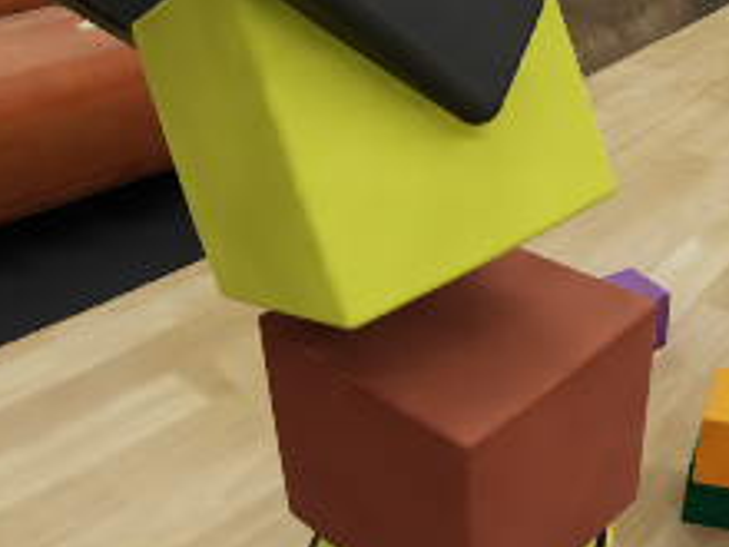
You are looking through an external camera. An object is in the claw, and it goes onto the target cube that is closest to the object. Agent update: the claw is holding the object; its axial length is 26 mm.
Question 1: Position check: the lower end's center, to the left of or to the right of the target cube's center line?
left
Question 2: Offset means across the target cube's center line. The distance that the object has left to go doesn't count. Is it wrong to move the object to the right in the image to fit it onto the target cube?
No
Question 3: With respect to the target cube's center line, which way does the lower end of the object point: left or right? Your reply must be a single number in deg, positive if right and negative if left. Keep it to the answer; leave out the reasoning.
16
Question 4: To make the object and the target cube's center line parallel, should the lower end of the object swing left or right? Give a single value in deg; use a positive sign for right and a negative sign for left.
-16
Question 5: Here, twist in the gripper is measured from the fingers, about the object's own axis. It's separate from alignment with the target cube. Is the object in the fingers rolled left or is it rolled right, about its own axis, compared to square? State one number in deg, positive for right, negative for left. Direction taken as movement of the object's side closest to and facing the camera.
1
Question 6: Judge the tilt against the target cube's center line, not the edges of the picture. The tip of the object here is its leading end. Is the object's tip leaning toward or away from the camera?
It's leaning toward the camera.
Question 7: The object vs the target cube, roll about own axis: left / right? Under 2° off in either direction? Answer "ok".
left
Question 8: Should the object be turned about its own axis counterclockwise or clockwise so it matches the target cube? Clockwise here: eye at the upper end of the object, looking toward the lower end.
counterclockwise
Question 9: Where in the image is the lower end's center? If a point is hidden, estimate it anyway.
x=409, y=253
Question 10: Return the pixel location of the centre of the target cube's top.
x=458, y=310
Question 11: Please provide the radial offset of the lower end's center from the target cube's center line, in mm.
4
